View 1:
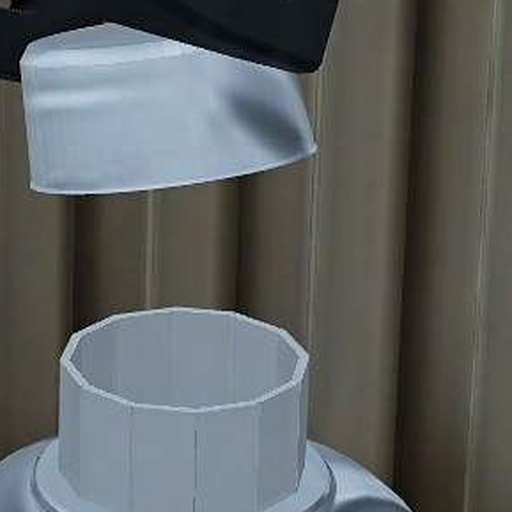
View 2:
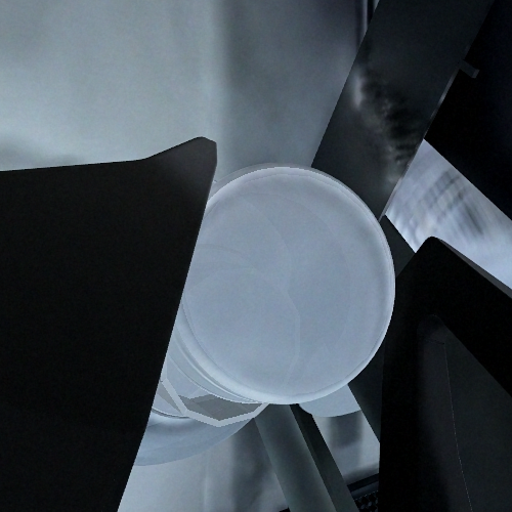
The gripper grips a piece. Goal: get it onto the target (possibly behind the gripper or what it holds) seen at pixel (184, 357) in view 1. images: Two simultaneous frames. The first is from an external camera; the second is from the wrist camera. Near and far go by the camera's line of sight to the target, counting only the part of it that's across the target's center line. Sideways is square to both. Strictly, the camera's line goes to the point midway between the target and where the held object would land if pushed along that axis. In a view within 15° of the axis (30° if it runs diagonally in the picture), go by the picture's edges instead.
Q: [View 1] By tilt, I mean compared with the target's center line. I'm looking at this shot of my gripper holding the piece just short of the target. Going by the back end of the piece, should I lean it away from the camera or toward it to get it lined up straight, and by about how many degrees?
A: Toward the camera, 14°
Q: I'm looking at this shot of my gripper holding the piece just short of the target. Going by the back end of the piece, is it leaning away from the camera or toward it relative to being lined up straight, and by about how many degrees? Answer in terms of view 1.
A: Away from the camera, 14°
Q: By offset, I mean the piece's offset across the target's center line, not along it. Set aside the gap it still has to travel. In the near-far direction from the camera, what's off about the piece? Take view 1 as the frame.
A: It's too far from the camera.
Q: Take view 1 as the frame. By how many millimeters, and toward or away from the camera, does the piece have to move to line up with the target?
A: 17 mm toward the camera.
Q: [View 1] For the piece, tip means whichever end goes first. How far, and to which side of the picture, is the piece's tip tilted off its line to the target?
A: 9° to the right
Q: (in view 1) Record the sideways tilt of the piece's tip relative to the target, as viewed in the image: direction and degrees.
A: Right, 9°
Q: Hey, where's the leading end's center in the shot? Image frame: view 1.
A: (173, 165)
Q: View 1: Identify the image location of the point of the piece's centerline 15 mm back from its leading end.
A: (160, 65)
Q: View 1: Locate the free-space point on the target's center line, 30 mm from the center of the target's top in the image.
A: (189, 166)
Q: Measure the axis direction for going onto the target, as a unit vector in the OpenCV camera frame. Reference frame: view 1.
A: [-0.02, 0.92, 0.38]
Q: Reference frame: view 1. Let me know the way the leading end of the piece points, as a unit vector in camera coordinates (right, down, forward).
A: [0.13, 0.98, 0.15]
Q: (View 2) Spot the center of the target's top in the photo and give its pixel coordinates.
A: (235, 345)
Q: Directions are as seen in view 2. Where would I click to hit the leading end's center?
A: (263, 287)
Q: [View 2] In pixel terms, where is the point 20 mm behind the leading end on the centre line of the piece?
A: (299, 277)
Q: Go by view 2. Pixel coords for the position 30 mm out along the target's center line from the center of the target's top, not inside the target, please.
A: (306, 377)
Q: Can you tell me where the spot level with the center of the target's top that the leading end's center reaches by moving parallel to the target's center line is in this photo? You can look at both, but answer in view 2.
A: (214, 275)
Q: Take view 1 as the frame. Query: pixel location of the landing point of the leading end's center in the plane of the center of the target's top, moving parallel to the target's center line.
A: (170, 308)
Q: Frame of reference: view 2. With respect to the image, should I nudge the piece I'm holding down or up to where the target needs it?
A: down
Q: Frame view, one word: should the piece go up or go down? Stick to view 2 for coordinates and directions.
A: down
